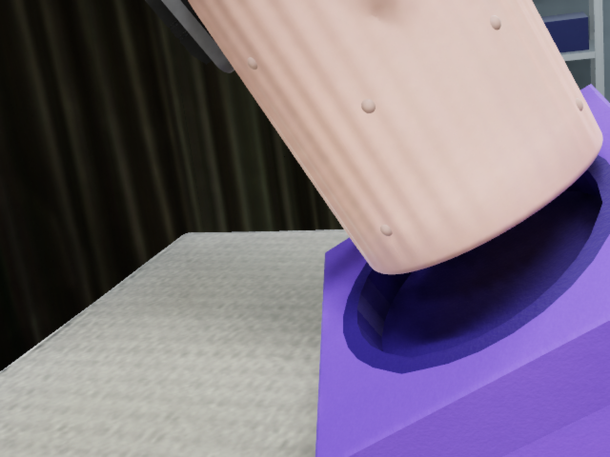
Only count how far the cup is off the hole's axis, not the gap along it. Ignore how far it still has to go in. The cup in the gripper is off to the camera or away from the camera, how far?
Away from the camera, 3.6 mm.
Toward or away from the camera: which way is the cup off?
Away from the camera
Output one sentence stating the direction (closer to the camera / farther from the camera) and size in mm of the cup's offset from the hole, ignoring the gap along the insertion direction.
The cup is 3.6 mm farther from the camera.
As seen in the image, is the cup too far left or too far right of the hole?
Too far right
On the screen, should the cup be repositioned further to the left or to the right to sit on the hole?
It should be repositioned further to the left.
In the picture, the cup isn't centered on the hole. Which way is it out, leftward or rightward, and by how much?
Rightward, 11.3 mm
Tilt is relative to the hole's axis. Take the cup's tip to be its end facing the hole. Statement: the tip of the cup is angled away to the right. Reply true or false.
false
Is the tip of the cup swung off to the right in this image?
No.
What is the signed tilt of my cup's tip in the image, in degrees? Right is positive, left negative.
-4.6°
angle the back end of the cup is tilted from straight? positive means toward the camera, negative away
-12.0°
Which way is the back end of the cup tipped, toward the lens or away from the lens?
Away from the lens
